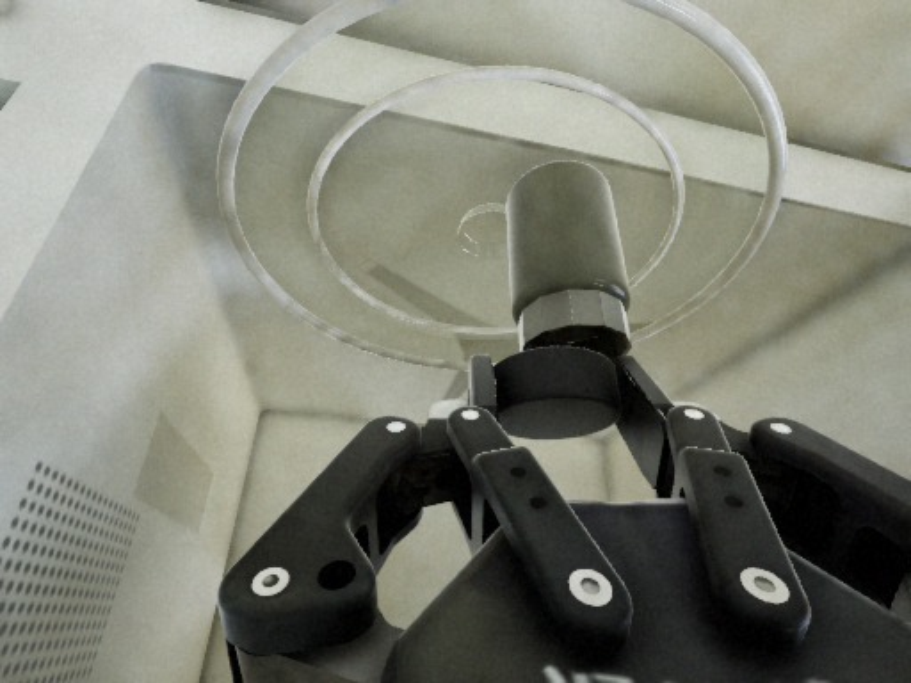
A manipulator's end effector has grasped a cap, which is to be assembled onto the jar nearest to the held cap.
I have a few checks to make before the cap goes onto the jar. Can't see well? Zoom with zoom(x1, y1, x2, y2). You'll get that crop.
zoom(420, 260, 720, 560)
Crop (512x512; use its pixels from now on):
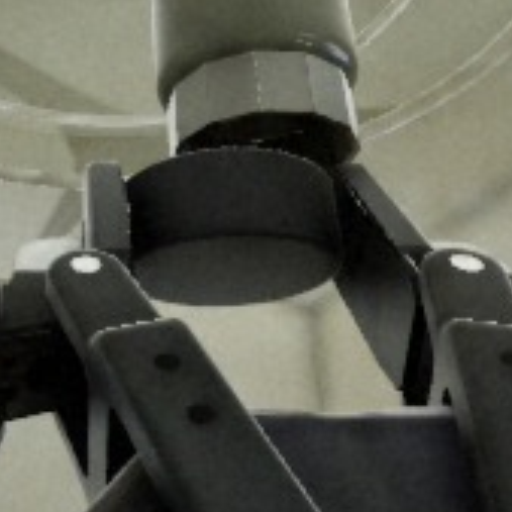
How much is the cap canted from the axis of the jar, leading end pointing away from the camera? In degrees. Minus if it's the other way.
-1
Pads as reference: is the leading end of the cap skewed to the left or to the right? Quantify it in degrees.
0 deg
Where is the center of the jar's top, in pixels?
(263, 157)
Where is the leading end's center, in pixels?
(221, 194)
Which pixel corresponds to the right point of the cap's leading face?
(332, 184)
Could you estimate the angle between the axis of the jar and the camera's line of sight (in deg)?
62
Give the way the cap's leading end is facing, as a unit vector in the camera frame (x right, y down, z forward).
[0.01, -0.88, 0.48]
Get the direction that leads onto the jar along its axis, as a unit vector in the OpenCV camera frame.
[0.02, -0.87, 0.49]
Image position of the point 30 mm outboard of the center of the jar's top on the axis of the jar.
(281, 302)
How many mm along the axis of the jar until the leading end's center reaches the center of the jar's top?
6 mm
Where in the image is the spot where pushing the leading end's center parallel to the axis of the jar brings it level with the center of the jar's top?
(218, 166)
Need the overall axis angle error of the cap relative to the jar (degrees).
1
